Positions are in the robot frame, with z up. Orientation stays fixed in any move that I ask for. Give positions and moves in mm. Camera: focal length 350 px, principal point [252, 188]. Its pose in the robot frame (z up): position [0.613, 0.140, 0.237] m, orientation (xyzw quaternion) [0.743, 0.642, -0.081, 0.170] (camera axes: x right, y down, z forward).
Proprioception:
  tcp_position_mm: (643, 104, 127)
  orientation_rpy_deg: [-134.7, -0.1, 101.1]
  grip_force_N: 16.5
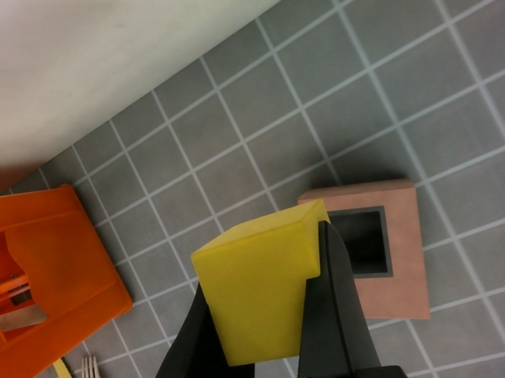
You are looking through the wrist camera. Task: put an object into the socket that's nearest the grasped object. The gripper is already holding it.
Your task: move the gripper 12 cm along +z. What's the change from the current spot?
(0, 0, 120)
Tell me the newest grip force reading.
16.5 N
